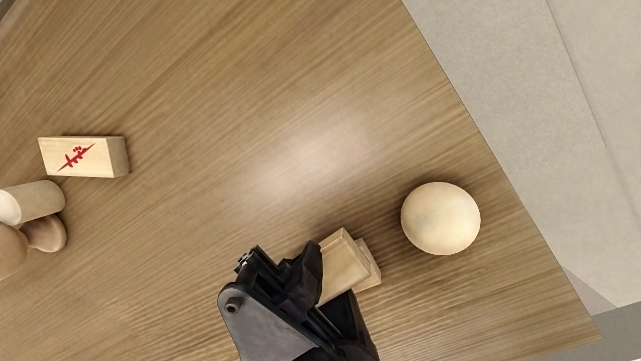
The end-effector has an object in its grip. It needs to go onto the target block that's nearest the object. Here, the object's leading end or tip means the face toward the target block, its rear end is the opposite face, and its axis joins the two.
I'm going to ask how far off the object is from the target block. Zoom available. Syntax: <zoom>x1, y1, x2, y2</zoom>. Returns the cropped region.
<zoom>210, 61, 510, 361</zoom>
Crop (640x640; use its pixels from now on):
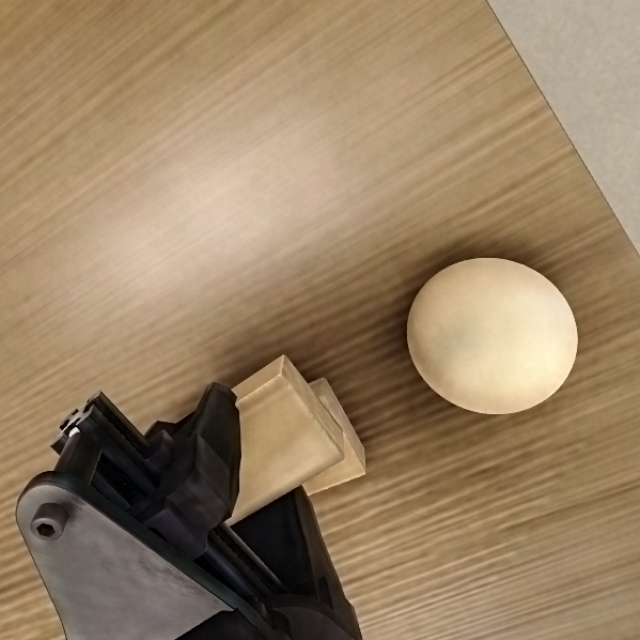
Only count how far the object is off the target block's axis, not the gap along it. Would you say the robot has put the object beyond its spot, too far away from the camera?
No
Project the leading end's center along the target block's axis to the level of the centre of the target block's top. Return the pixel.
(239, 427)
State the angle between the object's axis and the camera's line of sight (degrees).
32 degrees
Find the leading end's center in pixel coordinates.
(234, 442)
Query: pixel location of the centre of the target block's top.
(222, 484)
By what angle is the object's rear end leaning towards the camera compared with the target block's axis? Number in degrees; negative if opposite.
2
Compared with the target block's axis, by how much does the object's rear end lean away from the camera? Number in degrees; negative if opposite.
-2
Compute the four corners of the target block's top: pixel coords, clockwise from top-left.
(91, 492), (323, 394), (368, 474), (135, 560)
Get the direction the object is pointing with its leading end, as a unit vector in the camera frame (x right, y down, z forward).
[0.15, -0.21, 0.97]
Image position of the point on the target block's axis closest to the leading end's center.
(216, 502)
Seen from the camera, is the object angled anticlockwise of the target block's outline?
Yes
